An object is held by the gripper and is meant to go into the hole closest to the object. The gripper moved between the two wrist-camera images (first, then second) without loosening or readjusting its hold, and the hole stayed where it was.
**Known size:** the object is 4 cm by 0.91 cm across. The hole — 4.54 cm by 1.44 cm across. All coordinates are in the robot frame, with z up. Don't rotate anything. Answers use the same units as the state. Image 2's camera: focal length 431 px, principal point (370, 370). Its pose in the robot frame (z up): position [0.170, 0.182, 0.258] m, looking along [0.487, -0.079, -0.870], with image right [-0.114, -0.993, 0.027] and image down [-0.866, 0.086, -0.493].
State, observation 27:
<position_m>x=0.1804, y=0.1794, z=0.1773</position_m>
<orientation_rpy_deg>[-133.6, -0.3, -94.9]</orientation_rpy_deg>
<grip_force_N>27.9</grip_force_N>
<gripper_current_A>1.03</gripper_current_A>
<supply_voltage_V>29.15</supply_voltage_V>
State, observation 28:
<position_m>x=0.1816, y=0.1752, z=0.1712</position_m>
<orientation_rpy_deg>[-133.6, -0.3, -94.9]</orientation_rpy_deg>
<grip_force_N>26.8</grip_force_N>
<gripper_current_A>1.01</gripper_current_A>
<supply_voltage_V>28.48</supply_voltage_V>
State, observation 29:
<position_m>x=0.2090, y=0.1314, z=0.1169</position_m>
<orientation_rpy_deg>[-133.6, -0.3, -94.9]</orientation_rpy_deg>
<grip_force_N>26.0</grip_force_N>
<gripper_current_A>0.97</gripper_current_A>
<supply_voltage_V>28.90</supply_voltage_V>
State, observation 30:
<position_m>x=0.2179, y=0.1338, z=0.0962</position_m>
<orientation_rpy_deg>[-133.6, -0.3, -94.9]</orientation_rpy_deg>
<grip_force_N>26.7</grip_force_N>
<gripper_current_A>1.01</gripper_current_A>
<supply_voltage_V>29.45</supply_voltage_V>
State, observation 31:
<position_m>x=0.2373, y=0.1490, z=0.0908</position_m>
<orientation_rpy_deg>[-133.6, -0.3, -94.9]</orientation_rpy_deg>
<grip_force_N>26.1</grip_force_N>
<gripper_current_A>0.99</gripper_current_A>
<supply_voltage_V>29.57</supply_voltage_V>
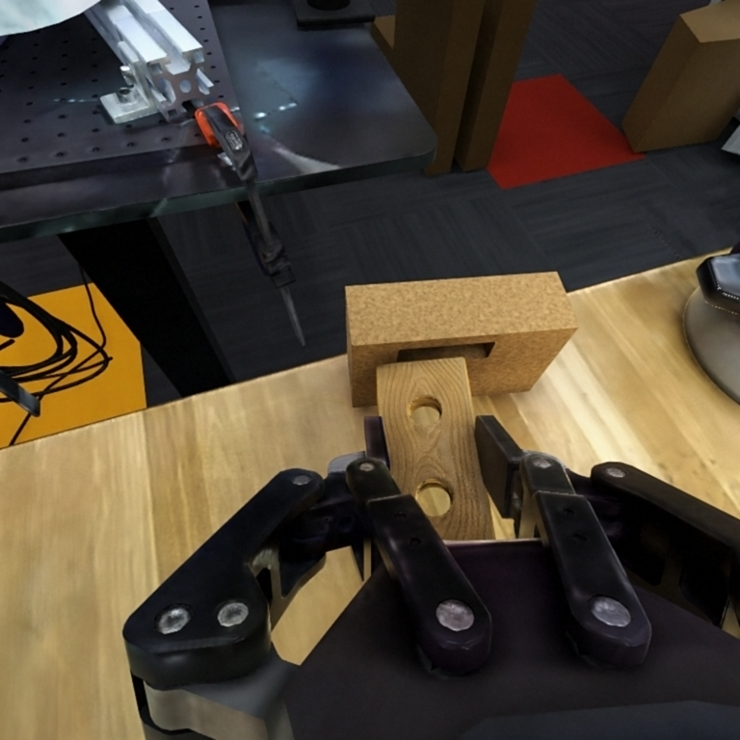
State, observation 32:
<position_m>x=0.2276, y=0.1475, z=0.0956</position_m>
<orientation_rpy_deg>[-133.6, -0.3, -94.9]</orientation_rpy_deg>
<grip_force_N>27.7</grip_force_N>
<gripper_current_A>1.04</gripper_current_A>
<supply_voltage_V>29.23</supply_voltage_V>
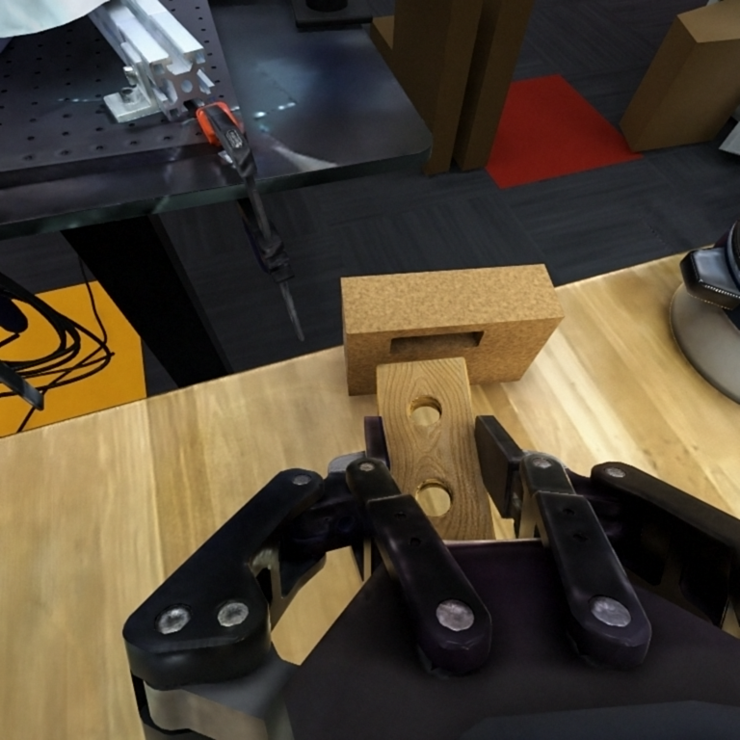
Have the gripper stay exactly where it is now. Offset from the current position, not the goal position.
x=0.0000, y=0.0000, z=0.0000

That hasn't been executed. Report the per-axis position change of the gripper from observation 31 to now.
x=-0.0097, y=-0.0015, z=0.0048
